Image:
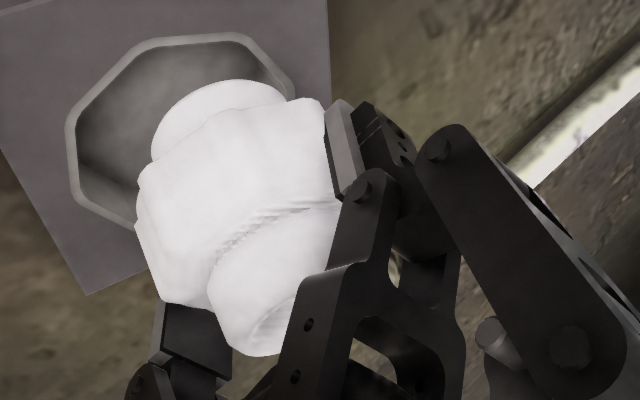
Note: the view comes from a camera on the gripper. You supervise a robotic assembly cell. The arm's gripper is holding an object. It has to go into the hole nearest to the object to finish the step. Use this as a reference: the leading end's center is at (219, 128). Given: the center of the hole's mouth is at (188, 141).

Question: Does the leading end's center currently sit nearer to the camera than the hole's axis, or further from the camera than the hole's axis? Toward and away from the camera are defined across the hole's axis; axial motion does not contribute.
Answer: Nearer
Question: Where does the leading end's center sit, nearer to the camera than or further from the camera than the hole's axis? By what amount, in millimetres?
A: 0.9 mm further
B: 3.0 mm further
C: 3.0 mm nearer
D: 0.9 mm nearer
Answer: C
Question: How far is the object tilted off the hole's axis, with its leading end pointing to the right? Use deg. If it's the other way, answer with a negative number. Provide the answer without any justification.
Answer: +7
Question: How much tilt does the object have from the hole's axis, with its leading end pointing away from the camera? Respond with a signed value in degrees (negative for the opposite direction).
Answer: -10
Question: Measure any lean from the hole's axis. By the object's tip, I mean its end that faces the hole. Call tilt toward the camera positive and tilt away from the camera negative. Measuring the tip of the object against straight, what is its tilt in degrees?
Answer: +10°
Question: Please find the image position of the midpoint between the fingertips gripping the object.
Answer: (272, 206)
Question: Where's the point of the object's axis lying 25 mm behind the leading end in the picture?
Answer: (250, 193)
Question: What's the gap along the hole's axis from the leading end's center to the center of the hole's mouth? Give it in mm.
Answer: 6.0 mm
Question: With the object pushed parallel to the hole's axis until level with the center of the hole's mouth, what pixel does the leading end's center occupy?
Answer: (211, 117)
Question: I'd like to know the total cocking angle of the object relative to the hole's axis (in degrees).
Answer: 12
